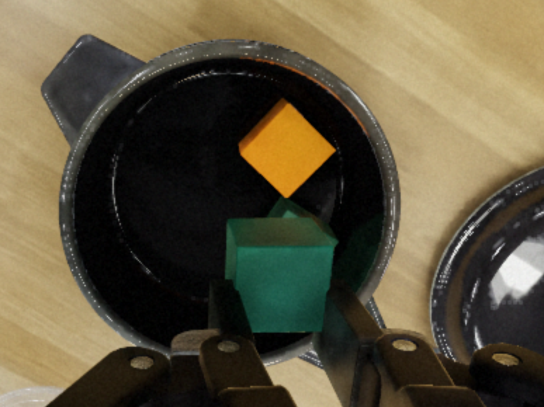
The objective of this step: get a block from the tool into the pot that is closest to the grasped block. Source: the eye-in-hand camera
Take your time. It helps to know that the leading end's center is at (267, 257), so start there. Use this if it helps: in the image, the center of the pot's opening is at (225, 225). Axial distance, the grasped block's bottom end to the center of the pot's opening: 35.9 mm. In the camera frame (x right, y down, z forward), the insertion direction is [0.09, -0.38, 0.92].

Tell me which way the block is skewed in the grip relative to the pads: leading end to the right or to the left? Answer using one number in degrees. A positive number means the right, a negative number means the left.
0.1
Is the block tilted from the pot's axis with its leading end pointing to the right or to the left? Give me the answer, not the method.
Left
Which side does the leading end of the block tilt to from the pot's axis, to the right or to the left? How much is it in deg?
Left, 5.0°
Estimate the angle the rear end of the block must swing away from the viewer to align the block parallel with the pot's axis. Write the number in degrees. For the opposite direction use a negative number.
-2.9
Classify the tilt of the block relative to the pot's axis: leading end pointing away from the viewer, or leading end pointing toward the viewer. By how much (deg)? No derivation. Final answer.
Toward, 2.9°
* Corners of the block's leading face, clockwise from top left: (226, 217), (312, 216), (304, 294), (224, 295)
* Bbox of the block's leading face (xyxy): [224, 216, 312, 295]
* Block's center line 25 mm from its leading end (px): (282, 290)
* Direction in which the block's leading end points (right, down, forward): [0.00, -0.41, 0.91]
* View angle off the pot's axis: 15.9°
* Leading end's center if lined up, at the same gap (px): (226, 257)
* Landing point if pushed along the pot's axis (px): (260, 225)
